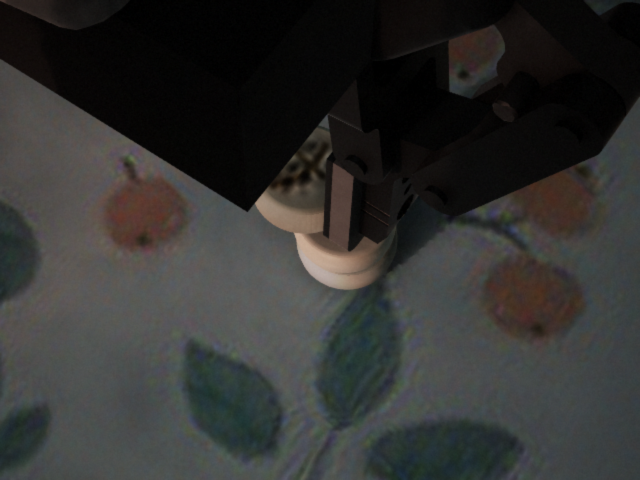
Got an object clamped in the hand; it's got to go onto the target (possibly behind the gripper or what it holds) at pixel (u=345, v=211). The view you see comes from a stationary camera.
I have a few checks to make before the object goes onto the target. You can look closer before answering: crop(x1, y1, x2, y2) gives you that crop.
crop(190, 0, 530, 340)
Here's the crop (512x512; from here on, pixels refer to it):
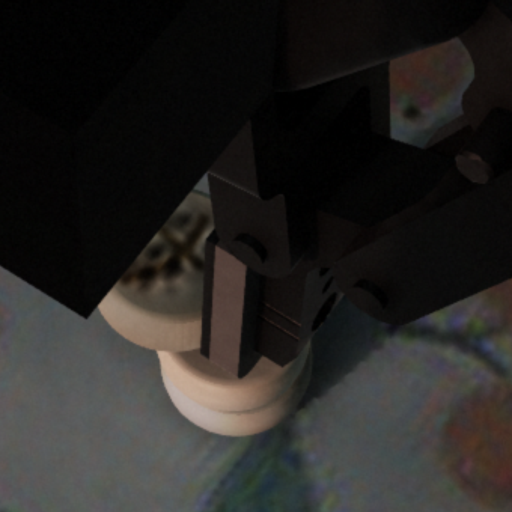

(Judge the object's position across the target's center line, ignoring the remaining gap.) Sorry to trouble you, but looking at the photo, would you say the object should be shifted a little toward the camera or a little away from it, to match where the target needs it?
away

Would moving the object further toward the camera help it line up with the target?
No

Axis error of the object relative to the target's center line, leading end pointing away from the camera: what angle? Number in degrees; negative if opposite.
-3

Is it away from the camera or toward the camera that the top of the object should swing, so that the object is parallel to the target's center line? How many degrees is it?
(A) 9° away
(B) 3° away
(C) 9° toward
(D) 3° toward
D

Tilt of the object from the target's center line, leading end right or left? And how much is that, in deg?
Left, 1°

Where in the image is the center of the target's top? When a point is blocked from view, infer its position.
(233, 318)

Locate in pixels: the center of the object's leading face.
(171, 285)

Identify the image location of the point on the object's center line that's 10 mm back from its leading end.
(173, 251)

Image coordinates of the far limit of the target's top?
(236, 251)

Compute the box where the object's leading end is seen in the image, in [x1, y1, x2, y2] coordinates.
[92, 217, 251, 355]

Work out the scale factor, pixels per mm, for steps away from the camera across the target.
5.7

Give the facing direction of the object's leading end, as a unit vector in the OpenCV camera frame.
[-0.03, 0.47, 0.88]

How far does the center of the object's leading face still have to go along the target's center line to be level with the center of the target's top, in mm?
14 mm

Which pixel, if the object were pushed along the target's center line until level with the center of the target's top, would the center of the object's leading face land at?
(171, 326)

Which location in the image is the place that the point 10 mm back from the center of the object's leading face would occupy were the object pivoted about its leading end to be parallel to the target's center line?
(172, 254)
